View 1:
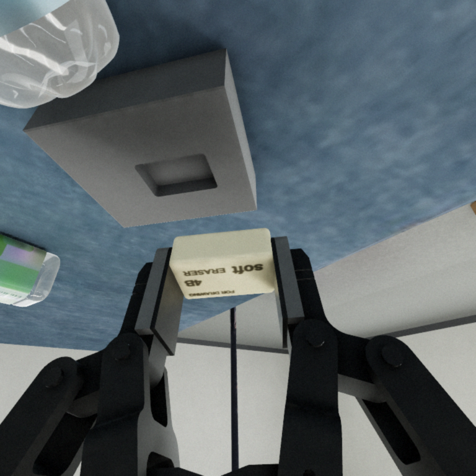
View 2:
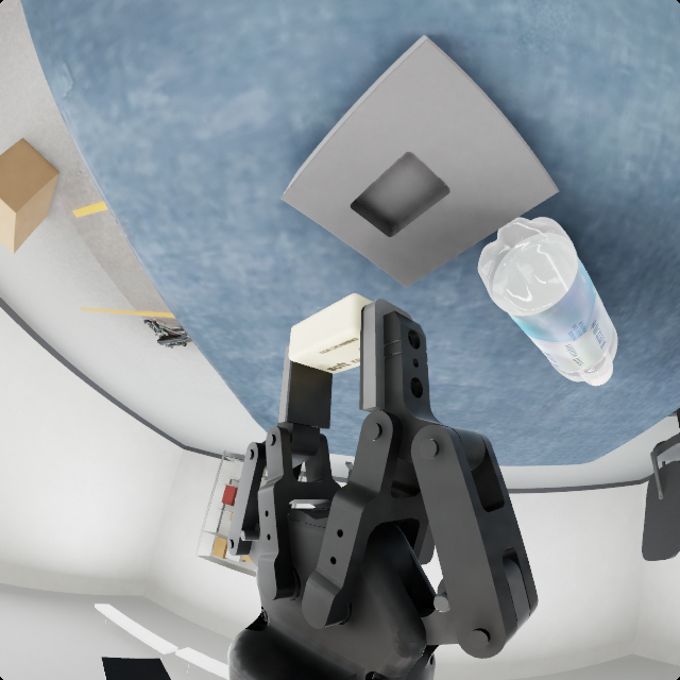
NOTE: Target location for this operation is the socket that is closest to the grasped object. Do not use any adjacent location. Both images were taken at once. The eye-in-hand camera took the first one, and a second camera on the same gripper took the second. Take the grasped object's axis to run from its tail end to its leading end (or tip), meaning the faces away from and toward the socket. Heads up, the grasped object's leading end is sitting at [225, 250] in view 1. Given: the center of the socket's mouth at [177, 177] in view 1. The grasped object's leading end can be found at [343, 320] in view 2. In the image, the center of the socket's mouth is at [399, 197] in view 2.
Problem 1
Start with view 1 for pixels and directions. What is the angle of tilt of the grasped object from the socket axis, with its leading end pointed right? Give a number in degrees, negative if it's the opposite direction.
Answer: 2
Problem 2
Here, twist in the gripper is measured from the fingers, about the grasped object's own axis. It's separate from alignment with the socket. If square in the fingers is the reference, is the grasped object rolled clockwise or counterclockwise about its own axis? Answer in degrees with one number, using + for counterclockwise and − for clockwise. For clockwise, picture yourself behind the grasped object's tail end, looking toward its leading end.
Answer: 0
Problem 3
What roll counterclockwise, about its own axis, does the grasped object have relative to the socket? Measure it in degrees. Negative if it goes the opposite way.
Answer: -5
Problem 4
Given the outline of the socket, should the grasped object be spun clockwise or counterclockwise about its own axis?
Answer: Counterclockwise
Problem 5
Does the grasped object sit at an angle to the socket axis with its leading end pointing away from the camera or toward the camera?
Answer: Away
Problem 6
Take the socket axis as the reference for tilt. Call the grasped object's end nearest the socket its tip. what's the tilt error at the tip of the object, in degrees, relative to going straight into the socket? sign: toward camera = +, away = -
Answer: -13°
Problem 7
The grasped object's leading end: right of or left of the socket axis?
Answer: Right
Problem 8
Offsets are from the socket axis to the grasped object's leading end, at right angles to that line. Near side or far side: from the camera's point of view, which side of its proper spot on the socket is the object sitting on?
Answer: Near side
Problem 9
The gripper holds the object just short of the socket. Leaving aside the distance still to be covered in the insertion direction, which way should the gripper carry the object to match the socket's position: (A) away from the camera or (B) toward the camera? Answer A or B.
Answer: A
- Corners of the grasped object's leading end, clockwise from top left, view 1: [173, 234], [268, 225], [271, 265], [189, 272]
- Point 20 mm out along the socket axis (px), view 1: [173, 204]
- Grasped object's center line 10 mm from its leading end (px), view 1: [225, 268]
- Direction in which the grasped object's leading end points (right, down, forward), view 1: [-0.01, -0.71, 0.70]
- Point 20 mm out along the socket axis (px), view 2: [397, 221]
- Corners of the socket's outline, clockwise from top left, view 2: [348, 206], [408, 149], [452, 191], [390, 238]
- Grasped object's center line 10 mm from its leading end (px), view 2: [342, 343]
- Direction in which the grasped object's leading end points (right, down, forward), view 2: [0.04, -0.91, 0.40]
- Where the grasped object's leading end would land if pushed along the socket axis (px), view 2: [361, 238]
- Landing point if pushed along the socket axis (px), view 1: [228, 164]
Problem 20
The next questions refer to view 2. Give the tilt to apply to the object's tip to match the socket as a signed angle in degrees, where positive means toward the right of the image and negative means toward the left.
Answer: +8°
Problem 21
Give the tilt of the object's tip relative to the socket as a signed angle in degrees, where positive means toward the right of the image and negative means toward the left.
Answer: -8°
